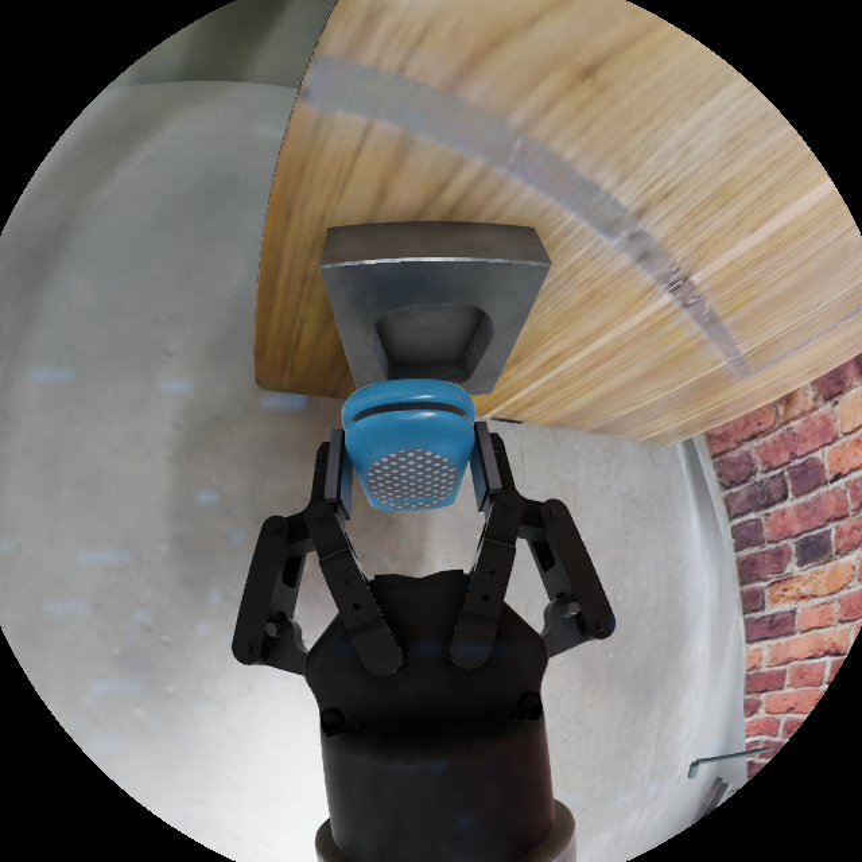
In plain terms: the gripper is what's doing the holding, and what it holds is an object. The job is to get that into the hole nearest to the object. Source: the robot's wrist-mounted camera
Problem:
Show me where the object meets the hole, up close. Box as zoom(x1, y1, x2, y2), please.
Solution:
zoom(290, 230, 600, 540)
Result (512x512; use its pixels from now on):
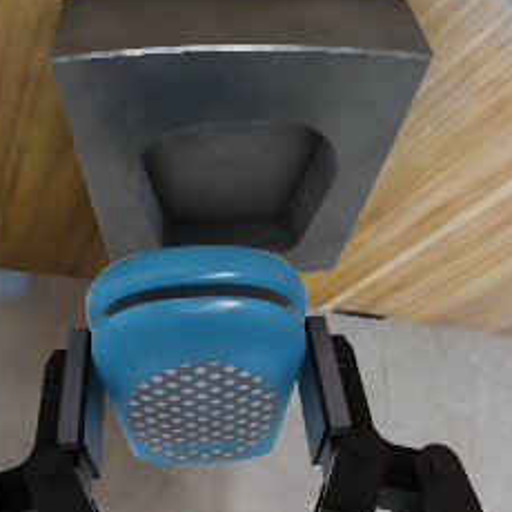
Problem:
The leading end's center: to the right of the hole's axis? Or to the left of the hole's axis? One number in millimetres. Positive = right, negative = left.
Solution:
-14.2
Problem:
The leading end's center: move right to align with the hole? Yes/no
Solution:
yes
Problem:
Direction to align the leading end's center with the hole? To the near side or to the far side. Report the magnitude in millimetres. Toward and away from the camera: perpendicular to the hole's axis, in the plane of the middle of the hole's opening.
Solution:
3.2 mm to the near side
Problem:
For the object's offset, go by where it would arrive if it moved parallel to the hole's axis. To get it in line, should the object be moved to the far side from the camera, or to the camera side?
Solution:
To the camera side, 3.2 mm.
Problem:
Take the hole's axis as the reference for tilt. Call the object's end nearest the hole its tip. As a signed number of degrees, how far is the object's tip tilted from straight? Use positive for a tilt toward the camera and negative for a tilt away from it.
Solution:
-10°
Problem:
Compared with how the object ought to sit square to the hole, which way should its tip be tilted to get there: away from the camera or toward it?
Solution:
Toward it
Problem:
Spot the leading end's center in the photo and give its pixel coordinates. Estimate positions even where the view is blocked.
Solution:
(197, 325)
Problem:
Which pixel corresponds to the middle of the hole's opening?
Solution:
(234, 201)
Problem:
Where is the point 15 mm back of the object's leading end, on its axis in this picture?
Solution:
(199, 372)
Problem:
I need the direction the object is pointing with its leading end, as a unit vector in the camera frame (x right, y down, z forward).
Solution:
[-0.08, -0.86, 0.50]
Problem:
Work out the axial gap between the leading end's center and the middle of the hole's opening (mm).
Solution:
39.0
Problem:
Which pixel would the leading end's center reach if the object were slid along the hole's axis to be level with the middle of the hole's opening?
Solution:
(189, 211)
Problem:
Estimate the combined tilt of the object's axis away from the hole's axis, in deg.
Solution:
10
